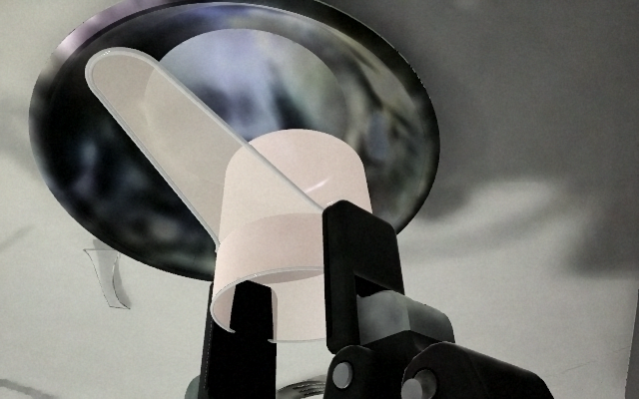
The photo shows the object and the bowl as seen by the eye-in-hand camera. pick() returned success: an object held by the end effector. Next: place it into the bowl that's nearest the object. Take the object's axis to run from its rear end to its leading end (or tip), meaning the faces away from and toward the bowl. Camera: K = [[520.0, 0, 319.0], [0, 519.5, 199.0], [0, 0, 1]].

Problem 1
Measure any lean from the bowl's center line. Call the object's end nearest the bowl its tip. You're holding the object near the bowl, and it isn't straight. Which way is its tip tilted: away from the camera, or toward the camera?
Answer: toward
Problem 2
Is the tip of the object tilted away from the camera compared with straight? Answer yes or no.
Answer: no
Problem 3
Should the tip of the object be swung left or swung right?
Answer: It should be swung right.
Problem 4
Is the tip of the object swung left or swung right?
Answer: It's swung left.
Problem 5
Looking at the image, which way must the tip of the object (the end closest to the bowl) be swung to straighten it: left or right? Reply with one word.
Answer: right
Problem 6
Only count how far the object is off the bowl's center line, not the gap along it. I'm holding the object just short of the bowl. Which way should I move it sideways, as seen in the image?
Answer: Left.
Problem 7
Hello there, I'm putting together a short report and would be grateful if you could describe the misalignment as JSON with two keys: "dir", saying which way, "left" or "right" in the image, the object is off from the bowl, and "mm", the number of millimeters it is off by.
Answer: {"dir": "right", "mm": 17.3}
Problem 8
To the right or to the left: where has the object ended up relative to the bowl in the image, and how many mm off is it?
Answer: To the right, 17.3 mm
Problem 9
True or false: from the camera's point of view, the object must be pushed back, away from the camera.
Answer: True
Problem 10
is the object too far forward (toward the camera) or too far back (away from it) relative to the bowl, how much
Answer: too far forward, 7.0 mm
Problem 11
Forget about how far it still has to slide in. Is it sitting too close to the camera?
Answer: Yes
